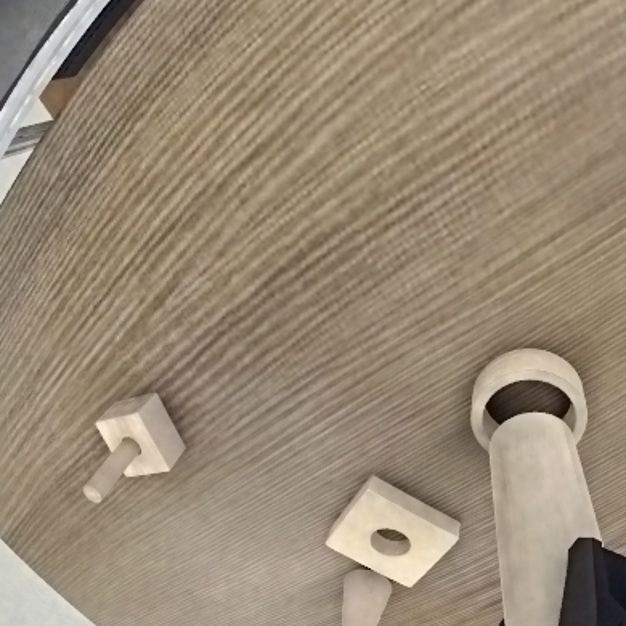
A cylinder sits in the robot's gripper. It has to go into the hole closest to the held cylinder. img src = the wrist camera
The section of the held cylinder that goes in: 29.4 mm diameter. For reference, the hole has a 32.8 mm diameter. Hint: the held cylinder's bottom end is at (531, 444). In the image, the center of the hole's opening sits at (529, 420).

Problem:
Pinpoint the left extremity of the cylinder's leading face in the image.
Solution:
(488, 449)
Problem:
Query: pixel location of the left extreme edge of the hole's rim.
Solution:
(481, 422)
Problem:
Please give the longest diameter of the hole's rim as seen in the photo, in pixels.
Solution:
94 px
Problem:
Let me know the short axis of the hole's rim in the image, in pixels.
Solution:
77 px
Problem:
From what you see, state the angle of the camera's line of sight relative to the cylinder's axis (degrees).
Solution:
40°
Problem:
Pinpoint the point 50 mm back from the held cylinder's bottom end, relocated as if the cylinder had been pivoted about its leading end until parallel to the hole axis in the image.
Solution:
(536, 550)
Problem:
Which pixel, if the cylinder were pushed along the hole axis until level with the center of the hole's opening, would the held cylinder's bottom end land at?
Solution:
(530, 433)
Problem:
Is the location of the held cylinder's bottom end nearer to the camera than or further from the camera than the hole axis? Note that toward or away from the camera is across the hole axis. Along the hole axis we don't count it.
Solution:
further
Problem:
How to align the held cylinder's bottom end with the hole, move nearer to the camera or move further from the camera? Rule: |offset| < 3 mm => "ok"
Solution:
nearer
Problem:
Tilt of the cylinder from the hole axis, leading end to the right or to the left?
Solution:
left
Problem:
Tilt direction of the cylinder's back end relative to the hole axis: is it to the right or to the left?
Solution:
right
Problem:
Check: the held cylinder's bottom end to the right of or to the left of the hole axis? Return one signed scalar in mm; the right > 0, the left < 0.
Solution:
0.4
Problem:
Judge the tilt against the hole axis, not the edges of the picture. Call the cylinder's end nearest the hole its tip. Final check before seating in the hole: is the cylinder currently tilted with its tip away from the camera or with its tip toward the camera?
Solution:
It is tilted with its tip 3° toward the camera.
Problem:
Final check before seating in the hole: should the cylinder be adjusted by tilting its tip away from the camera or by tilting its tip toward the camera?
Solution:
It should be adjusted by tilting its tip 3° away from the camera.
